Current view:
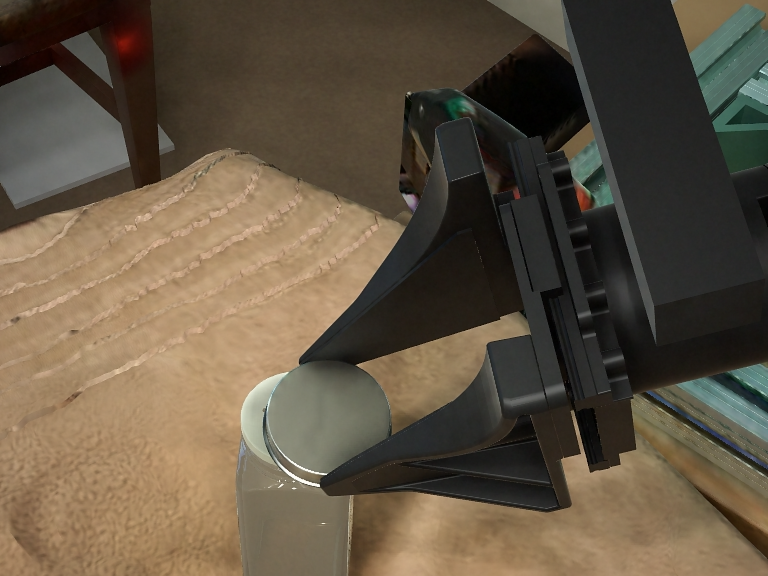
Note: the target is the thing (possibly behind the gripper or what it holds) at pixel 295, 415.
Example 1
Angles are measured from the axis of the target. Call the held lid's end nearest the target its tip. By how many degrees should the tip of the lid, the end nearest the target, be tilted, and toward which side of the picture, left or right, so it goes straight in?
3° to the right
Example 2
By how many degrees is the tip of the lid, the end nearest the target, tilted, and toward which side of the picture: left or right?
3° to the left
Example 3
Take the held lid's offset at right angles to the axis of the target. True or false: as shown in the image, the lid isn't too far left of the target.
True
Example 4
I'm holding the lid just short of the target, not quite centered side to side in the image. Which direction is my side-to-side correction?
Leftward.
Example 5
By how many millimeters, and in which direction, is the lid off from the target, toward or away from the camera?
12 mm toward the camera
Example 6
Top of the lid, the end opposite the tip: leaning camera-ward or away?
Camera-ward
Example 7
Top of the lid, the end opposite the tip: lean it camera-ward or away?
Away
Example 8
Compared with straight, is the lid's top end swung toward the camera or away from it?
The top end is swung toward the camera.
